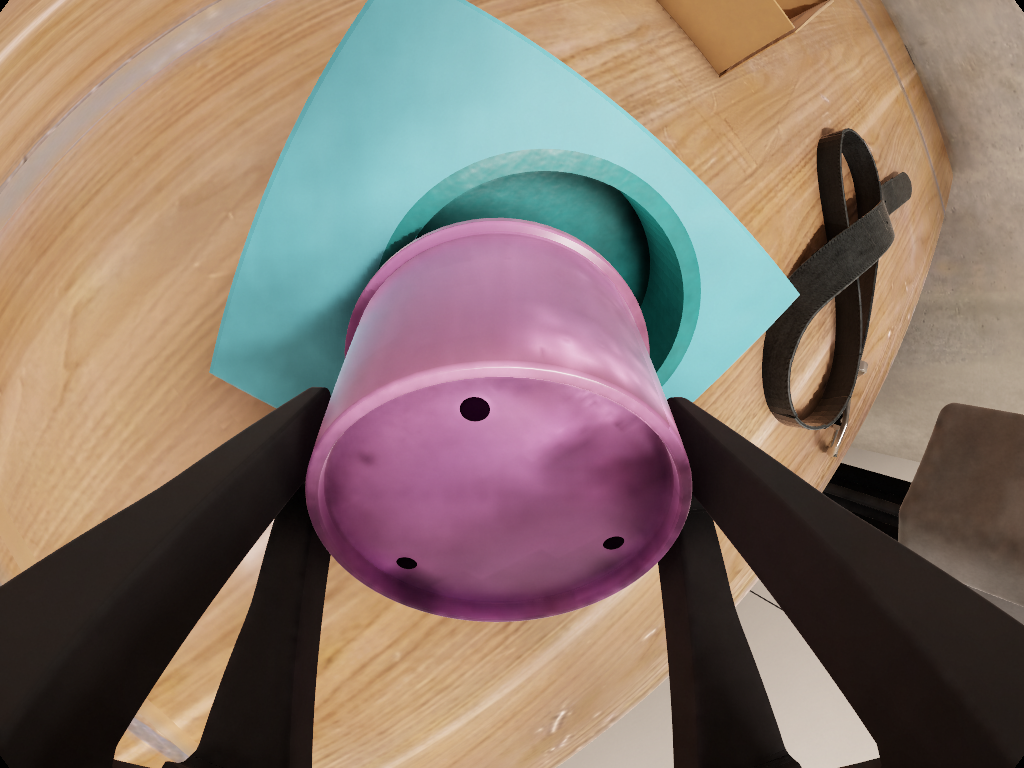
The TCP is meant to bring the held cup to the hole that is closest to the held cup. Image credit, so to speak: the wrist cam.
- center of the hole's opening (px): [542, 320]
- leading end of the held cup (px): [497, 369]
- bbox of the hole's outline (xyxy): [393, 171, 683, 431]
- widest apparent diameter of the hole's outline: 291 px
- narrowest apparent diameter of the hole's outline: 258 px
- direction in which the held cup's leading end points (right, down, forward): [-0.03, -0.53, 0.84]
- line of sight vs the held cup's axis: 30°
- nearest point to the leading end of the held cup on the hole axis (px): [549, 351]
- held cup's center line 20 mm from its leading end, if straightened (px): [499, 439]
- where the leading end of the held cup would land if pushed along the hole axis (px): [496, 337]
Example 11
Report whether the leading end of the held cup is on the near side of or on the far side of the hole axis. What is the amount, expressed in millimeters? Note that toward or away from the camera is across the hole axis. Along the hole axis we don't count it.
2.8 mm to the far side
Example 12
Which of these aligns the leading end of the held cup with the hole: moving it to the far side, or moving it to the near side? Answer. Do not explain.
near side
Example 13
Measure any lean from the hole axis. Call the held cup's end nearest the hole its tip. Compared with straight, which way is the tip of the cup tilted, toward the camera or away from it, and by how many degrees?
Away from the camera, 4°
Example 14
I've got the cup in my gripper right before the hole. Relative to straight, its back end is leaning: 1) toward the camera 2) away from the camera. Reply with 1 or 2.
1
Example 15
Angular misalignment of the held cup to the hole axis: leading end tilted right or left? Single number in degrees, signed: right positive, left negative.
0
